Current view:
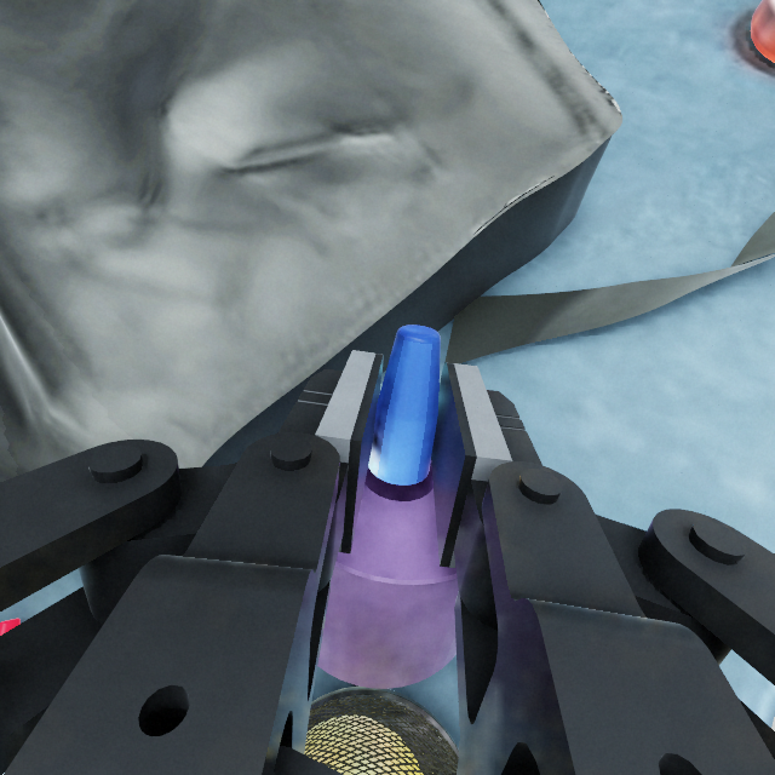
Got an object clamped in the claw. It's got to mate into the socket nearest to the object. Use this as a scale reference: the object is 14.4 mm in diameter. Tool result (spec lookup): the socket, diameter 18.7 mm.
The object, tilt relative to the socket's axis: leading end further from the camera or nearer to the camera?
nearer
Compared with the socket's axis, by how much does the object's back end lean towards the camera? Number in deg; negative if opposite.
-8
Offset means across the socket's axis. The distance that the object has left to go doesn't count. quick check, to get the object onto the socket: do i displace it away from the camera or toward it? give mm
away from the camera, 2.6 mm
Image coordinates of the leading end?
(398, 466)
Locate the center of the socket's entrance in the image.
(398, 471)
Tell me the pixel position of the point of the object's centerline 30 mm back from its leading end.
(417, 346)
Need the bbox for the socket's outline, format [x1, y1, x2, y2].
[360, 446, 436, 501]
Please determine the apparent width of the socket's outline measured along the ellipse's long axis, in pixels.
77 px
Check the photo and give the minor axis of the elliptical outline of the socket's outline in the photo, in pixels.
54 px
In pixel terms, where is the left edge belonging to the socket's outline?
(360, 464)
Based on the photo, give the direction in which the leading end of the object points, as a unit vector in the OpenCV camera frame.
[-0.12, 0.90, 0.41]
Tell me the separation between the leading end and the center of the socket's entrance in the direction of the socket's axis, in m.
0.0040 m
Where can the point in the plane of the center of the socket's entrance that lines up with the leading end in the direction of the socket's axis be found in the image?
(396, 479)
